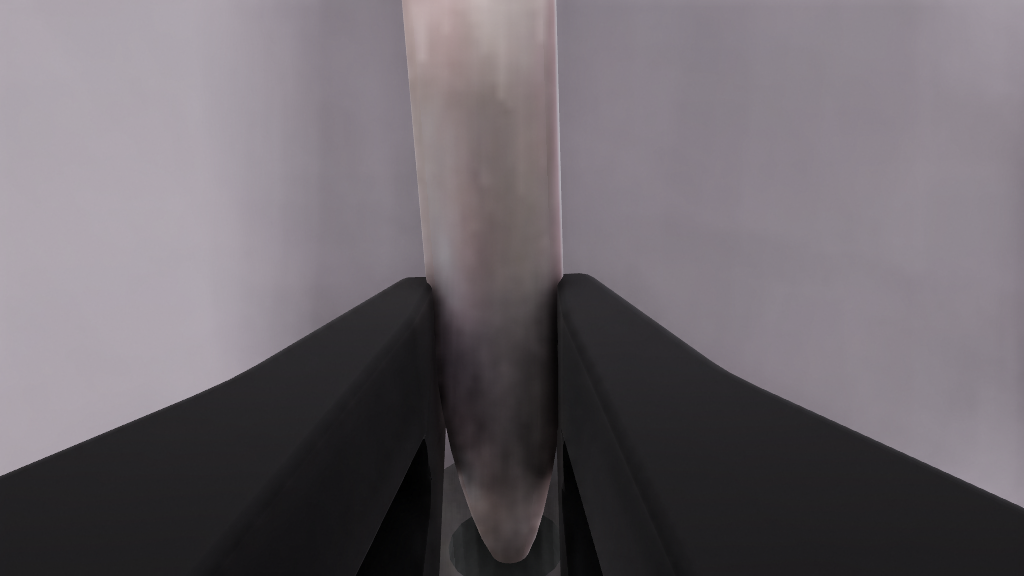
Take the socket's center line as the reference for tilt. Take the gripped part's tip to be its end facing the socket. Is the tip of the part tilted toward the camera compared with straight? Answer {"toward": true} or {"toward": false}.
{"toward": true}
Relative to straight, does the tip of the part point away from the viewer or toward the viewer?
toward
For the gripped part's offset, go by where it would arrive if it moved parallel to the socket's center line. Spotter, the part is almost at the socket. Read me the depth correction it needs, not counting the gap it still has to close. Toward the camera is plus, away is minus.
-1.7 mm
